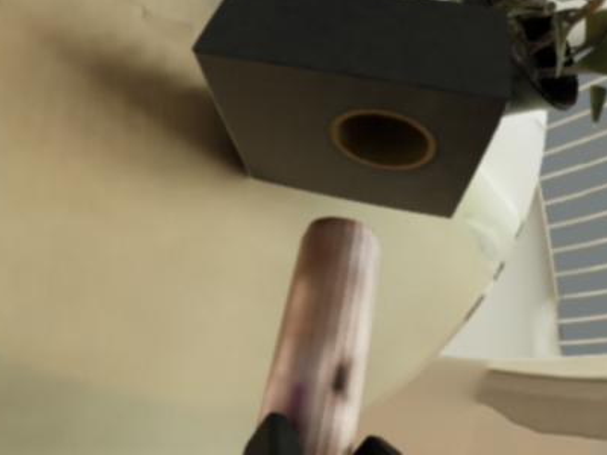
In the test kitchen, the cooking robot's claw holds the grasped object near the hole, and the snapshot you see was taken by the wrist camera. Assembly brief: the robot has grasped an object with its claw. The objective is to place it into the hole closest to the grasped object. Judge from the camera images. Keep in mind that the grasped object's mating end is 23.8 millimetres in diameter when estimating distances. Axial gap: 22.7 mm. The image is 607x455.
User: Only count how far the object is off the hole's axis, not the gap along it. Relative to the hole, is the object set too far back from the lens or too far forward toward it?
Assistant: Too far back from the lens, 19 mm.

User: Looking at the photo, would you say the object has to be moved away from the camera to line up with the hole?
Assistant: No
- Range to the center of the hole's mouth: 11.7 cm
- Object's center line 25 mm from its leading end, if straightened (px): (321, 313)

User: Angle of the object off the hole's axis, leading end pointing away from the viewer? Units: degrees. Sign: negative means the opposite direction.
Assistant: 8

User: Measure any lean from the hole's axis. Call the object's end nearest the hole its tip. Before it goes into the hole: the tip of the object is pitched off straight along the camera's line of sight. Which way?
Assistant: Away from the lens

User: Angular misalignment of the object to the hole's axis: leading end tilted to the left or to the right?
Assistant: Left
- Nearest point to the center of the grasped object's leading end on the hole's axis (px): (365, 216)
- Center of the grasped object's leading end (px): (342, 233)
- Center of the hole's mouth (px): (382, 142)
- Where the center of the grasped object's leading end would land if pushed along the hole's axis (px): (359, 167)
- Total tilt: 9°
